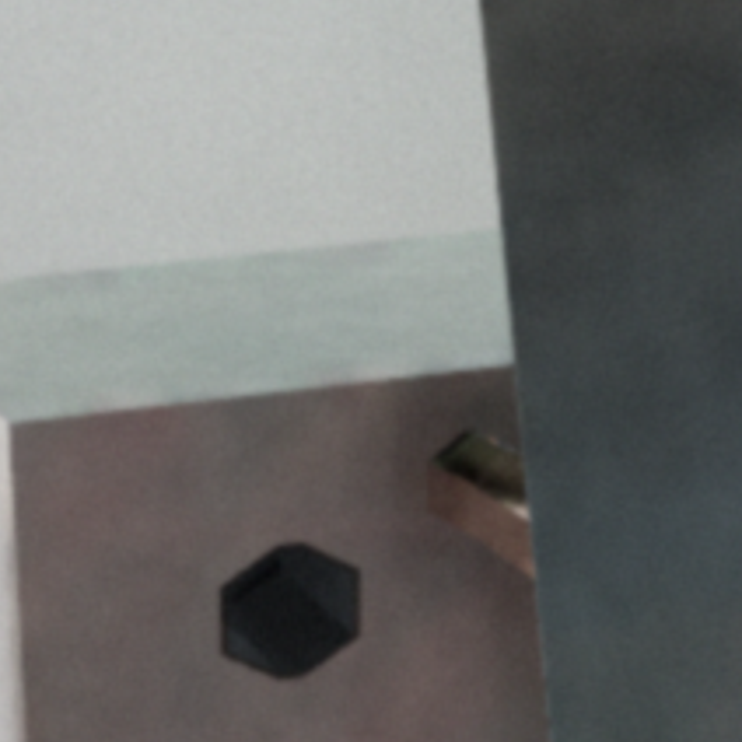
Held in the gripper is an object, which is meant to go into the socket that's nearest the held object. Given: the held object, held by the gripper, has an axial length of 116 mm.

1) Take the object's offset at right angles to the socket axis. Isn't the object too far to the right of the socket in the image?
Yes
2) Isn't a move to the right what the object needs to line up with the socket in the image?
No
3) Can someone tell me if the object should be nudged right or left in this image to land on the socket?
It should be nudged left.
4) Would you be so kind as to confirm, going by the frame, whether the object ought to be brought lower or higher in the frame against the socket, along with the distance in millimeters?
Lower, 6.6 mm
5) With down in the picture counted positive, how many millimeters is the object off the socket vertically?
-6.6 mm
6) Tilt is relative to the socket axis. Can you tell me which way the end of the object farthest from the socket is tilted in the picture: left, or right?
Right
